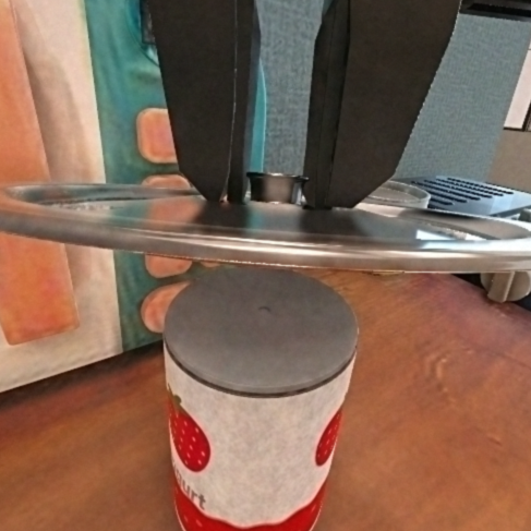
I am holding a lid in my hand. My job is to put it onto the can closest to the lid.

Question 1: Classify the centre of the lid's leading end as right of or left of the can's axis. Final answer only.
right
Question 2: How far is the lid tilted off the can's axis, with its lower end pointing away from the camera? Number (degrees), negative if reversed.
-13
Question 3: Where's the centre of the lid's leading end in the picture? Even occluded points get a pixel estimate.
(274,220)
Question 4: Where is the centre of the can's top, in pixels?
(263,309)
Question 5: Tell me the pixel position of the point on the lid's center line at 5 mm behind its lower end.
(275,196)
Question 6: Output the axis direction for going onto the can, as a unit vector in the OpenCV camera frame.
[-0.09, 0.93, 0.36]
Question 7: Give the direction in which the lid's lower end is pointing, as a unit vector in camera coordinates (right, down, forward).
[-0.08, 0.99, 0.14]
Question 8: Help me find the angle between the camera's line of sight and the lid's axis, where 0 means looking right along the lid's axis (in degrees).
84°
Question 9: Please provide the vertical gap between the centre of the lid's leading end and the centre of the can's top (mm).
22.6 mm
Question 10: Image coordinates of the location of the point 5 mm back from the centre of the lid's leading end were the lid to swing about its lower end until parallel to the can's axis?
(276,197)
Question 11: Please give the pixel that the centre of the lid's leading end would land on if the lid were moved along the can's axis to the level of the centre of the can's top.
(266,309)
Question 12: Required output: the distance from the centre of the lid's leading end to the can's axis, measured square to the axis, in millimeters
0.7 mm
